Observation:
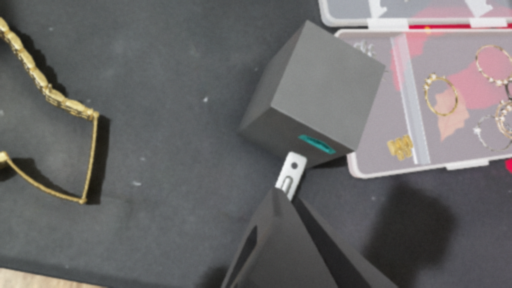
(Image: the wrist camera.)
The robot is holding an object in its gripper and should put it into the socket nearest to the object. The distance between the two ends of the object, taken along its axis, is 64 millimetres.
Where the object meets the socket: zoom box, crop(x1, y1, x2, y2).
crop(240, 80, 350, 190)
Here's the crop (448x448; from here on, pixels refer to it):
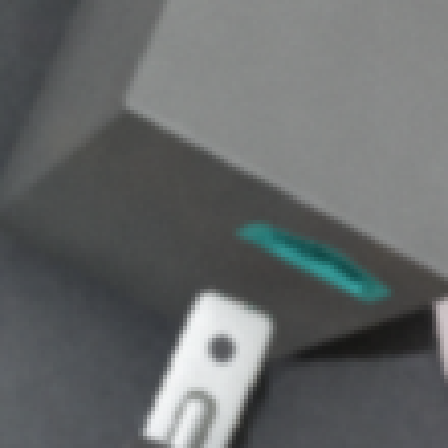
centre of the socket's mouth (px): (319, 260)
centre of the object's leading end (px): (239, 302)
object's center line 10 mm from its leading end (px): (193, 416)
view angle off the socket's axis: 69°
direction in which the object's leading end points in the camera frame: [0.38, -0.91, 0.18]
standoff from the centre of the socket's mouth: 6.0 mm
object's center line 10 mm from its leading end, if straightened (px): (196, 413)
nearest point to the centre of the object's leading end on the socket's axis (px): (295, 325)
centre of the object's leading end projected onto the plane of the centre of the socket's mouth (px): (264, 238)
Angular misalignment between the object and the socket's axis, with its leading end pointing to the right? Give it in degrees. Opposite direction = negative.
1
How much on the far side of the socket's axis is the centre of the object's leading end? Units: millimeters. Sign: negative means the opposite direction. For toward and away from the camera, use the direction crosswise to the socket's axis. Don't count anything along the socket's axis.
-0.3
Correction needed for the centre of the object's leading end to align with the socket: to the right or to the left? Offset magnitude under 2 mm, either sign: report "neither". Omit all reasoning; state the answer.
right
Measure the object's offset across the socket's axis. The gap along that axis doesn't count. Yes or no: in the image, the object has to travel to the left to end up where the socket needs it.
No
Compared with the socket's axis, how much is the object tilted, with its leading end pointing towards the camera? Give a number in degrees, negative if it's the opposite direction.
8
